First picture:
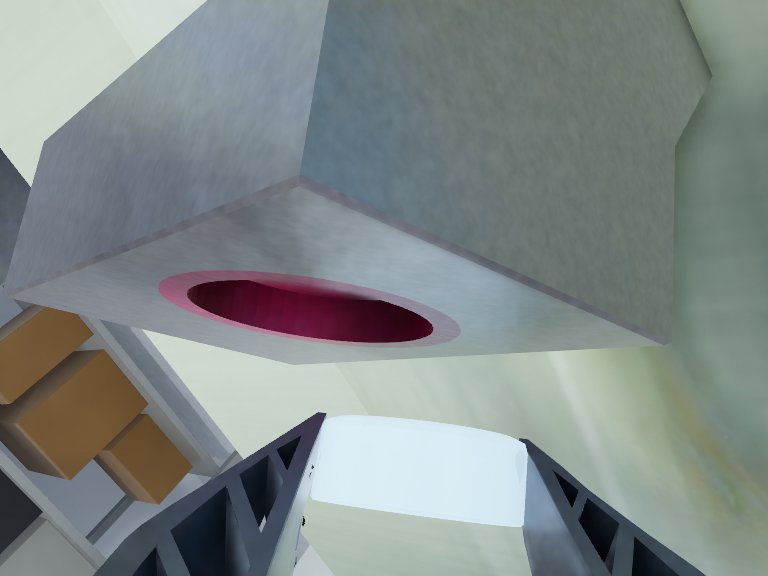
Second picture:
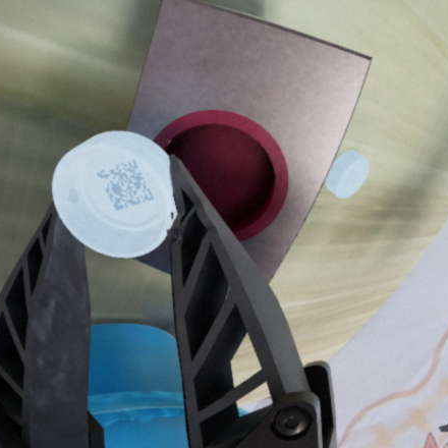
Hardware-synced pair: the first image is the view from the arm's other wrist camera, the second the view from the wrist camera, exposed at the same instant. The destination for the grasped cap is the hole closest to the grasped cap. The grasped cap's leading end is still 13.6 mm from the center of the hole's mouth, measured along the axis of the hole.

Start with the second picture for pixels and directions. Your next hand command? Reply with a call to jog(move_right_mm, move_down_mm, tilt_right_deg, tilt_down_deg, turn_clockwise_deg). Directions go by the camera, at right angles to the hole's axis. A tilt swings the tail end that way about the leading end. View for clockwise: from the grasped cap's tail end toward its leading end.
jog(22.1, 2.1, -1, -1, 0)

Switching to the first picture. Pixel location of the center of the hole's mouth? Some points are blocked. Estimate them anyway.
(311, 316)

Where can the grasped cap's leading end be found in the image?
(424, 430)

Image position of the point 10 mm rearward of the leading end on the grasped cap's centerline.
(417, 495)

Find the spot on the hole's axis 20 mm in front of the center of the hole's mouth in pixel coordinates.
(290, 453)

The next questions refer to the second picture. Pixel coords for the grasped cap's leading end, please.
(126, 184)

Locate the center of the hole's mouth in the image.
(213, 182)

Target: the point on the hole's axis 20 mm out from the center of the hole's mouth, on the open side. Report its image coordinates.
(200, 214)

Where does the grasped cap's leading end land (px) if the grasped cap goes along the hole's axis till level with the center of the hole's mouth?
(142, 167)

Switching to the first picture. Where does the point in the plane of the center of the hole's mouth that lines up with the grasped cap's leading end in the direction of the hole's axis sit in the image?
(433, 345)
